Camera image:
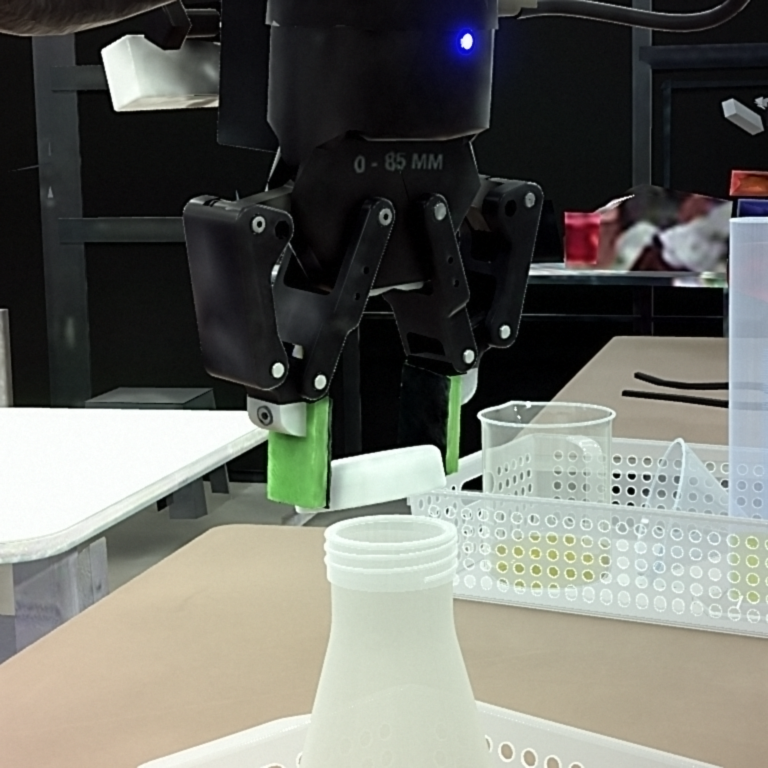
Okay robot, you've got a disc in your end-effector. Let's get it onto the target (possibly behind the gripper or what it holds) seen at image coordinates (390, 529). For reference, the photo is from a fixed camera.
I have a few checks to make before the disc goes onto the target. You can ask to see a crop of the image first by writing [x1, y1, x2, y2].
[220, 350, 520, 650]
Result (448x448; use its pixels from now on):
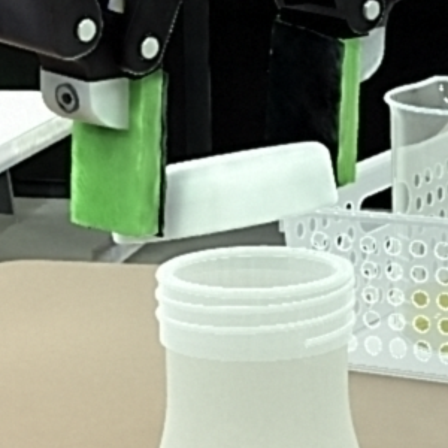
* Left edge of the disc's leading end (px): (114, 243)
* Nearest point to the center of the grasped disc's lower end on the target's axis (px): (254, 232)
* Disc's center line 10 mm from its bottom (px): (218, 180)
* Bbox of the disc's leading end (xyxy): [114, 201, 338, 245]
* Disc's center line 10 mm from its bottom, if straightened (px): (225, 180)
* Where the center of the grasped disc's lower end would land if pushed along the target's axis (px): (227, 257)

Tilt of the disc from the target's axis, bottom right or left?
Right

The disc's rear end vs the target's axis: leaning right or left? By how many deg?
Left, 9 degrees
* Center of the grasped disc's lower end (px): (226, 222)

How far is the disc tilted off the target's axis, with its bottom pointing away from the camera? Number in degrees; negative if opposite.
-9
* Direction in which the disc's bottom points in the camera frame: [0.18, 0.98, 0.00]

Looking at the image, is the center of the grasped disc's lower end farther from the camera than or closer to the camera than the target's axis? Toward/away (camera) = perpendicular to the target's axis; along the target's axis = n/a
Farther

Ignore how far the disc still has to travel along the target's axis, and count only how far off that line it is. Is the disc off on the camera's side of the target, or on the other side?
the other side

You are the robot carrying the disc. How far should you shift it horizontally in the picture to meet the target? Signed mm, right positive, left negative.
+6 mm
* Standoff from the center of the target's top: 8 mm
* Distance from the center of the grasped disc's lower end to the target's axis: 12 mm
